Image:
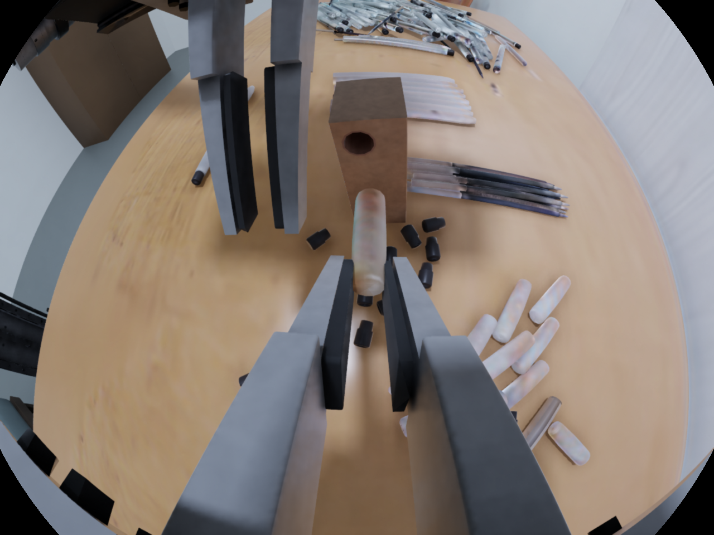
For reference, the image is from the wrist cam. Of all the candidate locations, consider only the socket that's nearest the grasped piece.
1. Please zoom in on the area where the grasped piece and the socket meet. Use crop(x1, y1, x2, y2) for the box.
crop(210, 100, 480, 370)
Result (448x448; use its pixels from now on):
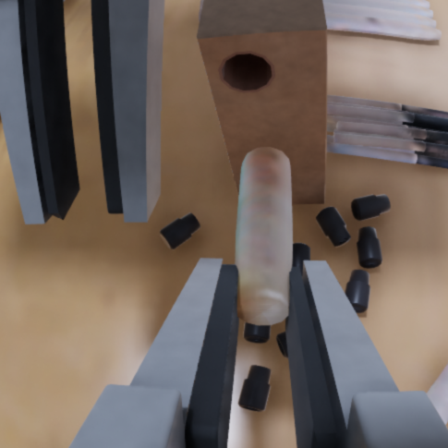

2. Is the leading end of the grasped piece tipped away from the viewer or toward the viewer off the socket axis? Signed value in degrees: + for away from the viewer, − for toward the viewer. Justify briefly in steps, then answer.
If it were straight, the grasped piece would be seen about 52° from end-on
It's seen about 40° from end-on
Its back end leans 52 - 40 = 12° toward the viewer, so its leading end points away from the viewer
Final answer: 12

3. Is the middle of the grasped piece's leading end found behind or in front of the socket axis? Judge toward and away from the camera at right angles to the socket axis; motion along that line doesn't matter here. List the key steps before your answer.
Leading end at (266, 162), socket at (246, 72)
Gap along the axis ≈ 25.7 mm
Pushed straight in, it lands at (267, 83)
Its miss has a component of 10.5 px away from the viewer
Scale that way ≈ 2.94 px/mm
Offset = 10.5 / 2.94 = 3.6 mm
Final answer: behind
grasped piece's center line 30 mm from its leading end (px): (263, 273)
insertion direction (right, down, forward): [0.04, -0.92, 0.40]
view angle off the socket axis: 41°
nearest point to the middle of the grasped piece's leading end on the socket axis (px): (242, 151)
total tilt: 12°
